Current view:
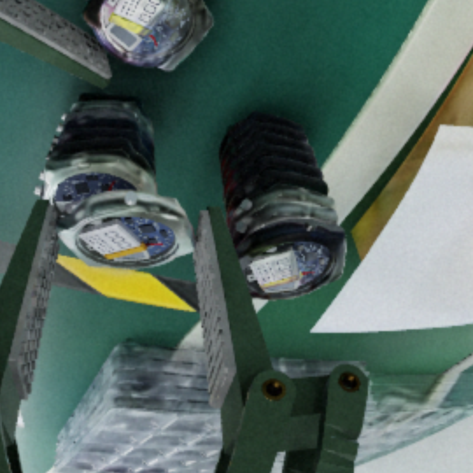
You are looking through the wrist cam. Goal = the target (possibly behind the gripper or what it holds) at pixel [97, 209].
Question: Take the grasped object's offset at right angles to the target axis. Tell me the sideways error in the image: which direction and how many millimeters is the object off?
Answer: Right, 12 mm
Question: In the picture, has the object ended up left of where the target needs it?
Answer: No
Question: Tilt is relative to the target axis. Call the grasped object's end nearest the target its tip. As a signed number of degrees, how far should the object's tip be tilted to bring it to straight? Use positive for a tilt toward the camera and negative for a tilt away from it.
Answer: -9°
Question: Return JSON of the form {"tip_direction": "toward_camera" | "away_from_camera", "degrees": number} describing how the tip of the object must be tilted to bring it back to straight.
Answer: {"tip_direction": "away_from_camera", "degrees": 9}
